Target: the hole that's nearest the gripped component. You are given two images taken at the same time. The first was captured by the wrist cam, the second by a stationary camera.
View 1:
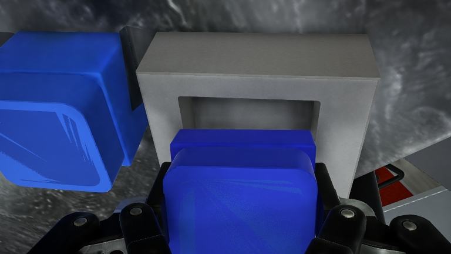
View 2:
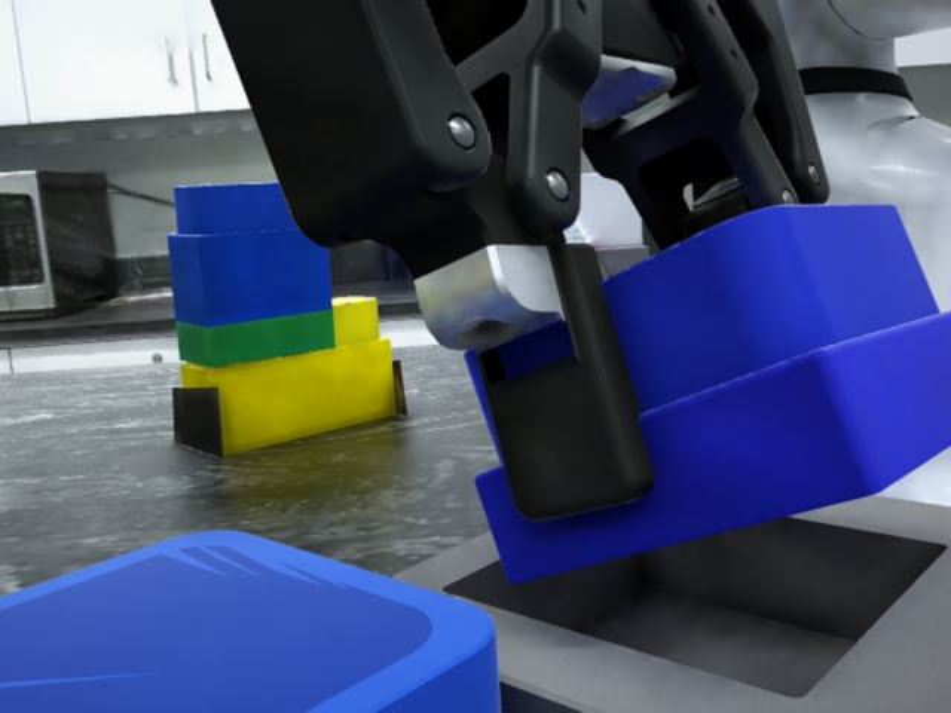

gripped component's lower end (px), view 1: [244, 188]
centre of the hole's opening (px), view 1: [248, 148]
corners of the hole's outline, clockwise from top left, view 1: [177, 96], [321, 100], [307, 192], [193, 185]
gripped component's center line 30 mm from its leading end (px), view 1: [240, 222]
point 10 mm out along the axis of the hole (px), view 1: [246, 163]
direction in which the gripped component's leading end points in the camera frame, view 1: [0.10, -0.33, 0.94]
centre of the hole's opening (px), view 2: [697, 567]
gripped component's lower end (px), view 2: [761, 495]
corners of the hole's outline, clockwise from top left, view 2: [438, 589], [638, 490], [950, 545], [800, 700]
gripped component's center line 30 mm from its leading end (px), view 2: [696, 326]
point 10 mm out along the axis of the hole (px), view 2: [696, 513]
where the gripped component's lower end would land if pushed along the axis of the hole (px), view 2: [763, 584]
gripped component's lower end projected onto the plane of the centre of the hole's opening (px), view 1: [247, 165]
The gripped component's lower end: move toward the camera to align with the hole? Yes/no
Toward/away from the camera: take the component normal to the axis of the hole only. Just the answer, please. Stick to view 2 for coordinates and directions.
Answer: no
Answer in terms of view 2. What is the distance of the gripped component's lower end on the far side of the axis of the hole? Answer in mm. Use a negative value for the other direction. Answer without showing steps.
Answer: -6.7
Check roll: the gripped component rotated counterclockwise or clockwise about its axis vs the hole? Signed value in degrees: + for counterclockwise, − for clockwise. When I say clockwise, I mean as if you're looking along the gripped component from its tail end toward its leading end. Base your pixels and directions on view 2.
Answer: +1.0
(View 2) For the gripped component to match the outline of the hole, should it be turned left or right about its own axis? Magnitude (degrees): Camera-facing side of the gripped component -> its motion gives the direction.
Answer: left, 1.0 degrees
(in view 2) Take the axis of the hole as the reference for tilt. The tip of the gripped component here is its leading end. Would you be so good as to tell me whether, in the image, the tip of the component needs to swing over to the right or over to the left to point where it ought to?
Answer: It needs to swing 19.1° over to the left.
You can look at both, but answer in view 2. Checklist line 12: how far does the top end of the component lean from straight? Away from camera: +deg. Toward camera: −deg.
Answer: 13.1°
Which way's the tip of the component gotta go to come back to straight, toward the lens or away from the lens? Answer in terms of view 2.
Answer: Away
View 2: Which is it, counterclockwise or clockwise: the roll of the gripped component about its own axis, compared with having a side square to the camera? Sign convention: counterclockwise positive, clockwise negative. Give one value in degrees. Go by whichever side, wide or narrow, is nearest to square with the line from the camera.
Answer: -28.4
